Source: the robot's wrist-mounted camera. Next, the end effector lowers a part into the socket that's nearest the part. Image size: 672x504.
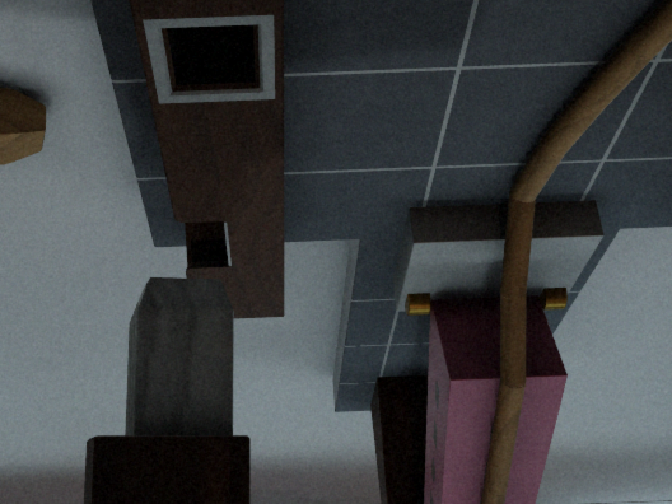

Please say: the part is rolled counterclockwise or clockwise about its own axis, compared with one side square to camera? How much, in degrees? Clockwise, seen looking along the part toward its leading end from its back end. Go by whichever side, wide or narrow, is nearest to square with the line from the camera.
clockwise, 7 deg
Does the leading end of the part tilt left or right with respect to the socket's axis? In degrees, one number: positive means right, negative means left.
1
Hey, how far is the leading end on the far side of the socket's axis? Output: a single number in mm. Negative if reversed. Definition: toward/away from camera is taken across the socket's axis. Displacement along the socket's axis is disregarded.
0
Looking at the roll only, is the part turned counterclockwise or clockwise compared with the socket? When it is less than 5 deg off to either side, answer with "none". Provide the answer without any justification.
clockwise
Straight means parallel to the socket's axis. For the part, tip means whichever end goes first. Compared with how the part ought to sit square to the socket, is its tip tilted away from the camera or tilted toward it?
Toward it
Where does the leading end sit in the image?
(180, 285)
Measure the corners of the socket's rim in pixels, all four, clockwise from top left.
(162, 30), (256, 27), (259, 89), (173, 93)
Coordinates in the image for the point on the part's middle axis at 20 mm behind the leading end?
(175, 477)
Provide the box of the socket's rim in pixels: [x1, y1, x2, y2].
[162, 27, 259, 93]
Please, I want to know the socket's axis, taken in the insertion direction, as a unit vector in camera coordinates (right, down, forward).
[-0.04, -0.85, 0.53]
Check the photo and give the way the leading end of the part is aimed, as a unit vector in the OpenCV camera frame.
[0.00, -0.95, 0.30]
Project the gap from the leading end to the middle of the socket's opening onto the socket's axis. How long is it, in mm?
31 mm
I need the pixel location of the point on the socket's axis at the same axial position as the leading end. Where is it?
(215, 286)
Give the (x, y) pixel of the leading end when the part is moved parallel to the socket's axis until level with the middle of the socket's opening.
(182, 60)
